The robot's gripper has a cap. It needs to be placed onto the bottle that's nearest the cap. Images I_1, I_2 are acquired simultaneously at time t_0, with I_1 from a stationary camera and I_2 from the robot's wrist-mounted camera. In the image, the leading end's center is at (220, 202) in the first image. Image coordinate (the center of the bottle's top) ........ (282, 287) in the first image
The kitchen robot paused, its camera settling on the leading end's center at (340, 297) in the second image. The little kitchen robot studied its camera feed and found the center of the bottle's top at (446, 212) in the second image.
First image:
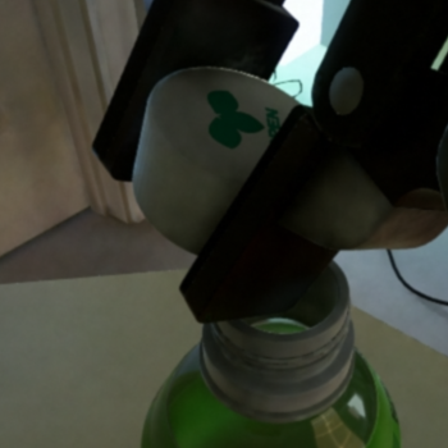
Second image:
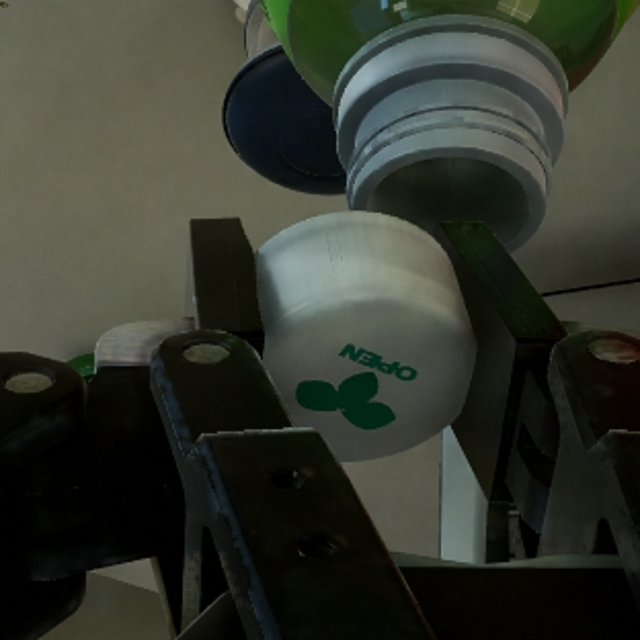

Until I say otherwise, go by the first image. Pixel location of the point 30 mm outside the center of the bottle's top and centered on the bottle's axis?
(286, 151)
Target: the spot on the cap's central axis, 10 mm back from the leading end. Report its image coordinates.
(235, 158)
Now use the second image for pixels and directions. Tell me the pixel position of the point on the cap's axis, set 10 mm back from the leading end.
(351, 347)
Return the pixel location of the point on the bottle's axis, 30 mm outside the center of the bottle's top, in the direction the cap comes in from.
(443, 398)
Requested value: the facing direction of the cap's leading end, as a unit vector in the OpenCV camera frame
[0.01, -0.67, 0.74]
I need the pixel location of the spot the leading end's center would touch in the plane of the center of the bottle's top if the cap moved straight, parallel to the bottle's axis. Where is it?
(346, 225)
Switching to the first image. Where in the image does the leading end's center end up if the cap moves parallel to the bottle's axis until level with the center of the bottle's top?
(224, 254)
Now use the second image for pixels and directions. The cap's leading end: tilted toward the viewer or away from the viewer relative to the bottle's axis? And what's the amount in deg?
13° away
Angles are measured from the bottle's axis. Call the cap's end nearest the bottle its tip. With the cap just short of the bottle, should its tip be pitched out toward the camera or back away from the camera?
Out toward the camera
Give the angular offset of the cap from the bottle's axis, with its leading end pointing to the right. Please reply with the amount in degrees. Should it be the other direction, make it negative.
-11
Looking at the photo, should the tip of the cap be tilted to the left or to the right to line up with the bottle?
To the right.
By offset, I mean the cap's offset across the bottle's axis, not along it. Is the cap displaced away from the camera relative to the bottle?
Yes
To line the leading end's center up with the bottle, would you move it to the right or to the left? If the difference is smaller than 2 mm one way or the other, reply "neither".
right
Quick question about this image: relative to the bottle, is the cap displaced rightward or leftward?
It's displaced leftward.
